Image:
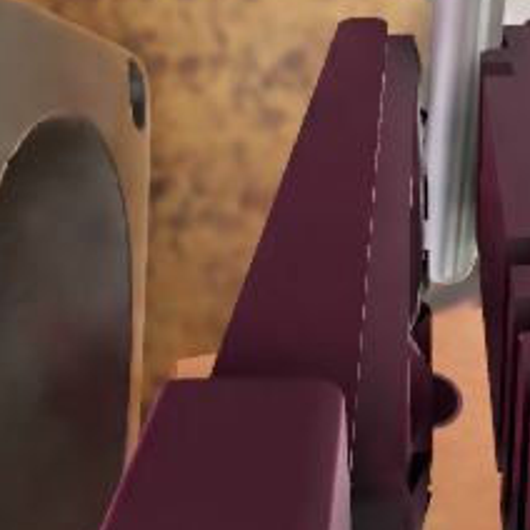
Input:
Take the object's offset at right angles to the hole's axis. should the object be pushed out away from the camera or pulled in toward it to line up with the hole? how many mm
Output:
pushed out away from the camera, 3.3 mm
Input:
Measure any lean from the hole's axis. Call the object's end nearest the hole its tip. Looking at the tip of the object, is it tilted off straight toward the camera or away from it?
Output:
Away
